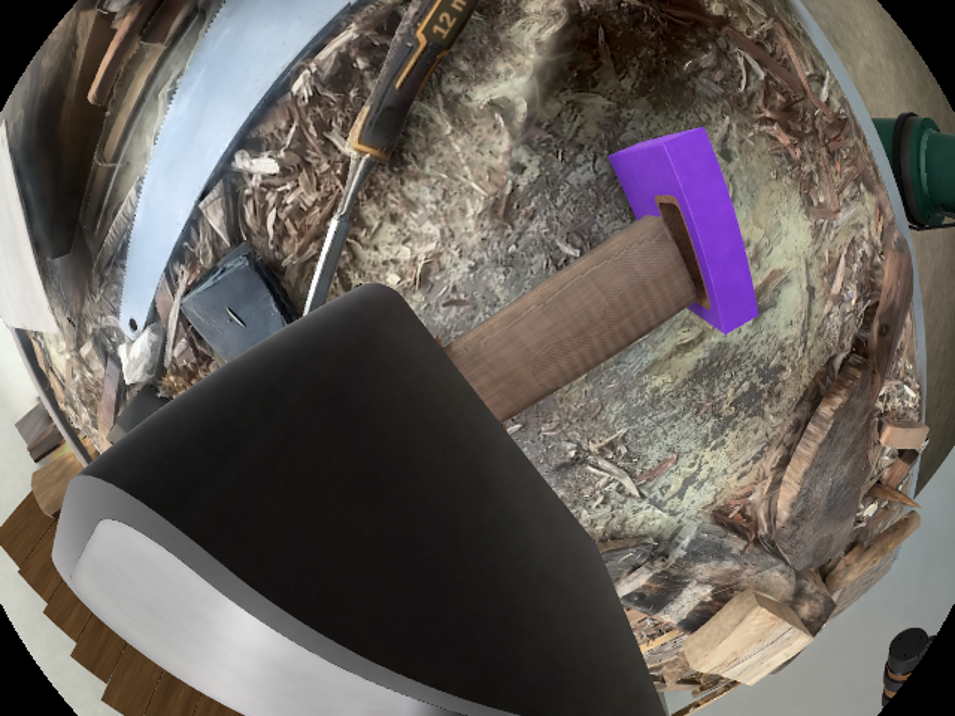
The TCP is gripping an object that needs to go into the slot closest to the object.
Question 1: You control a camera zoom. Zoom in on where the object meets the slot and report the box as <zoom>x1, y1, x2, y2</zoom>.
<zoom>350, 100, 760, 510</zoom>
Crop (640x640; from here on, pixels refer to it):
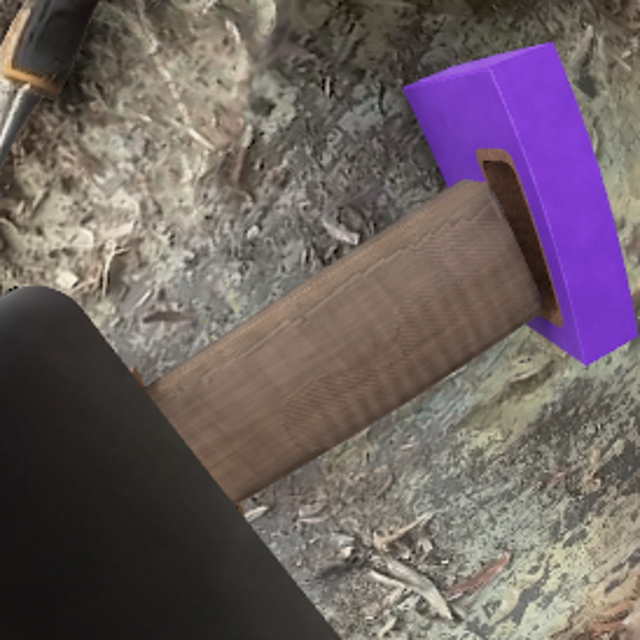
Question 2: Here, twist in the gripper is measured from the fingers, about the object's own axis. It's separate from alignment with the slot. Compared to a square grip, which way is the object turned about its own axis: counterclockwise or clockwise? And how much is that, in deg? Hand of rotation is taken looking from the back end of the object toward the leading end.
clockwise, 3°
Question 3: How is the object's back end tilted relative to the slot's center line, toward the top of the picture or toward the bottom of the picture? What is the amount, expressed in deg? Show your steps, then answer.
Leading end at [508, 243]
50 mm back along its center line: [381, 327]
If it were straight, that would be at [372, 311]
The difference has a component of 17.7 px toward the bottom of the picture
At about 3.3 px/mm, that's 17.7 / 3.3 = 5.4 mm
Its back end leans asin(5.4 / 50) = 6° that way, so its leading end points toward the top of the picture
=> down, 6°
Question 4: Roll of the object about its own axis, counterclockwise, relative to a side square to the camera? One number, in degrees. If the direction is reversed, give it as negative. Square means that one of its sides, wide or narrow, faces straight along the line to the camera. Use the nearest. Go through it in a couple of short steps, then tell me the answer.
Across its leading end, its midline runs from [477, 178] to [534, 304]
Square to the camera, that would run from [466, 181] to [547, 307]
So it's rolled about 25° clockwise
=> -25
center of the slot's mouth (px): [522, 238]
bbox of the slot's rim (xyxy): [479, 159, 560, 319]
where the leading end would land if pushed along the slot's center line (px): [519, 238]
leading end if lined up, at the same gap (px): [511, 243]
